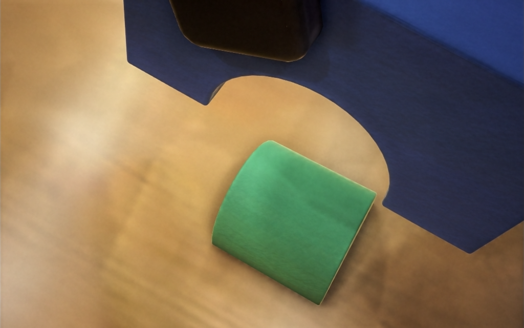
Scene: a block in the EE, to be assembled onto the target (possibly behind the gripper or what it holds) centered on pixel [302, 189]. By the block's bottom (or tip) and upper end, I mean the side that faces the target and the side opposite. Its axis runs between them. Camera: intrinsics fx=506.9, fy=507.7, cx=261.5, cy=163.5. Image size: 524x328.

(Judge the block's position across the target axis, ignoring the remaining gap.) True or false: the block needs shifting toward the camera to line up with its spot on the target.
True
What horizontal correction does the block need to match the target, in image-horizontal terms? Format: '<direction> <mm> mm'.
left 1 mm
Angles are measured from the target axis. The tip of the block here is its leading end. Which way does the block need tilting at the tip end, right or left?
Right
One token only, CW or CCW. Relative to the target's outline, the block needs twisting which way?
CW
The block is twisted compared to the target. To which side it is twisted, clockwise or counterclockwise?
Counterclockwise
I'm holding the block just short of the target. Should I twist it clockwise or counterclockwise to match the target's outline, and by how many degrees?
Clockwise, 2 degrees.
